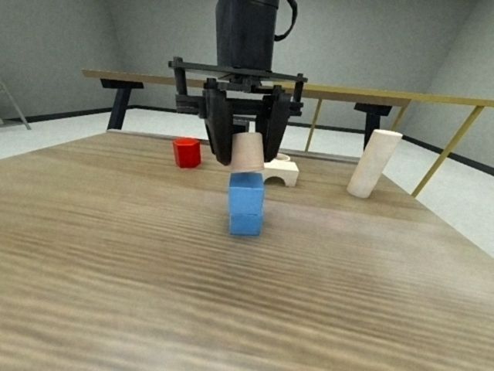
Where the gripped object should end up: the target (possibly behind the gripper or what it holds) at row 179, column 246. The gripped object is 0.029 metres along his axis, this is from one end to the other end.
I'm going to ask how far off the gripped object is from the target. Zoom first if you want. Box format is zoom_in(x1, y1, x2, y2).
zoom_in(210, 120, 310, 220)
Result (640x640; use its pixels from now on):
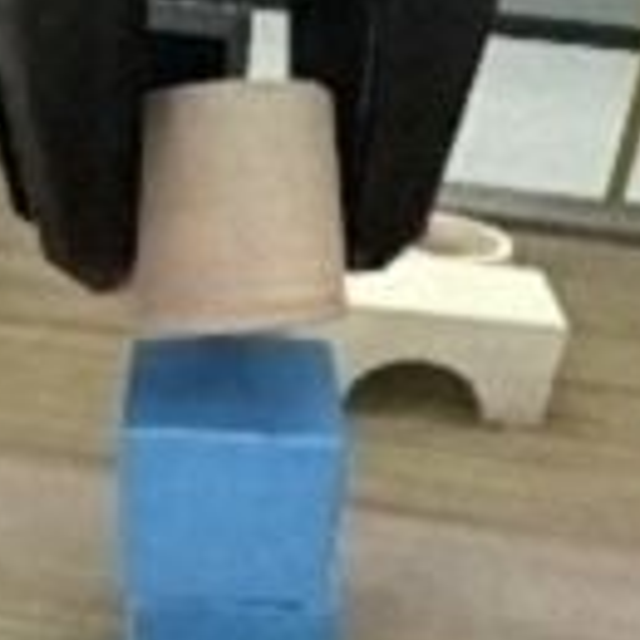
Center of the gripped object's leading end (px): x=241, y=328
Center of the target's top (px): x=234, y=377
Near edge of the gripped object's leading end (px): x=231, y=333
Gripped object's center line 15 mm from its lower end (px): x=230, y=214
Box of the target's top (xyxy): [116, 324, 351, 440]
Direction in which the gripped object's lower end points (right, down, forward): [0.09, 0.99, 0.12]
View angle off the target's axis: 61 deg
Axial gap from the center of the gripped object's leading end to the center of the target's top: 7.6 mm
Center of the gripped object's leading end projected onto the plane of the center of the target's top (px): x=236, y=377
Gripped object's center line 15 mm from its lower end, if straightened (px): x=250, y=221
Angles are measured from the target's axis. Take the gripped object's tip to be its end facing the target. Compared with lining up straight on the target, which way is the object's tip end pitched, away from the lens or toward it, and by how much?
Toward the lens, 25°
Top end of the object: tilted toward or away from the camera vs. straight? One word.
away
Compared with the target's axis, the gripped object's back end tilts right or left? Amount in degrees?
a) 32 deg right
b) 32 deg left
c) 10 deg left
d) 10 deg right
c
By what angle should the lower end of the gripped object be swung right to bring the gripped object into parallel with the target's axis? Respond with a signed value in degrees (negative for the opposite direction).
-10
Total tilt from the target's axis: 26 deg
